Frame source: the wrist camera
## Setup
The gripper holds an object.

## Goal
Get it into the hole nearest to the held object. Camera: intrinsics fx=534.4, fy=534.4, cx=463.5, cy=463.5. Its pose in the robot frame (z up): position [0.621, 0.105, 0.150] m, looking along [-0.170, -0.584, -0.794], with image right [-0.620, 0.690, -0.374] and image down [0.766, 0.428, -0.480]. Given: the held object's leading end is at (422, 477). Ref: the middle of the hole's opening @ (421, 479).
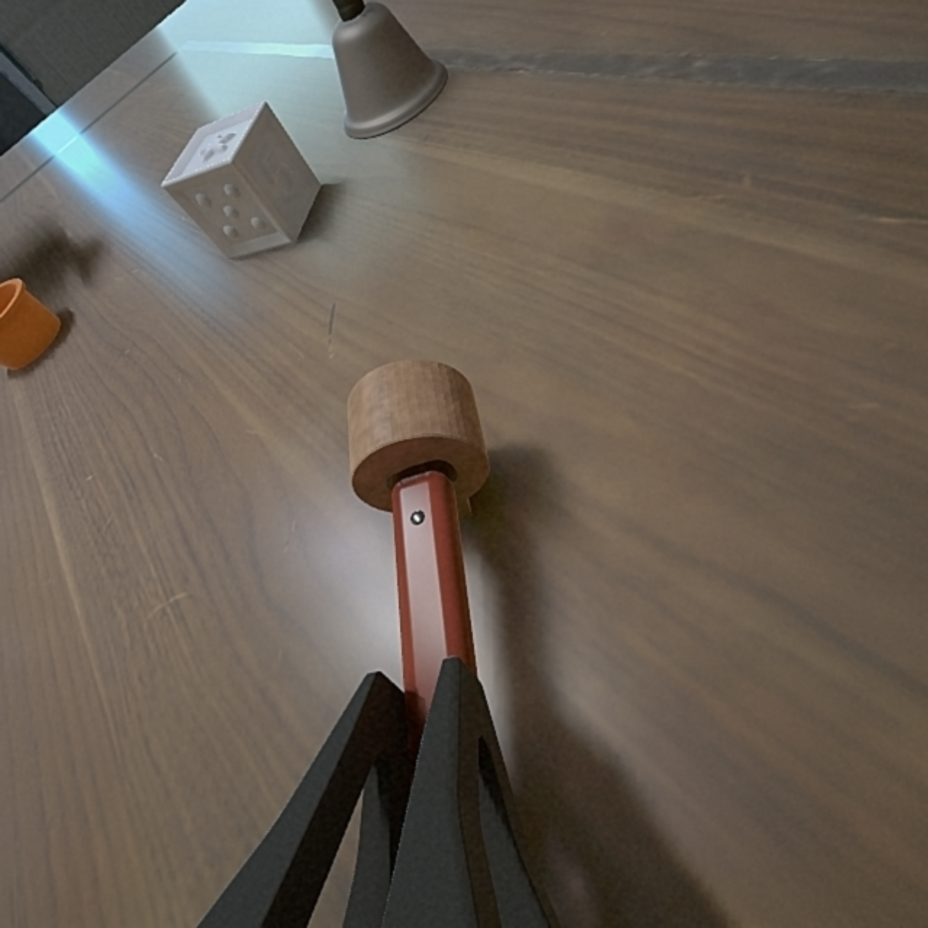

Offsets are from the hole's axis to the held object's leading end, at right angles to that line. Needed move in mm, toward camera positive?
-2.3 mm
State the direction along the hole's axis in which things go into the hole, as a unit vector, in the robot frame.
[-0.62, -0.78, 0.00]
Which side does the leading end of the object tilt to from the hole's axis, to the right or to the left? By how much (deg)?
right, 2°
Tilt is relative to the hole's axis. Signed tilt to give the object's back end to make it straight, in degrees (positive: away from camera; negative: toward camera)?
-7°
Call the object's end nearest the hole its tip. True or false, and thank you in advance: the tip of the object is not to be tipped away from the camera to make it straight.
False
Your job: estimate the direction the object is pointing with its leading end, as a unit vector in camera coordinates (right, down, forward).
[-0.12, -0.88, 0.46]
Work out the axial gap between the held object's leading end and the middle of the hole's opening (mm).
1.1 mm
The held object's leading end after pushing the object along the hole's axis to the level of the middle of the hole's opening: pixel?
(421, 474)
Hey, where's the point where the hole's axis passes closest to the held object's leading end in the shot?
(422, 482)
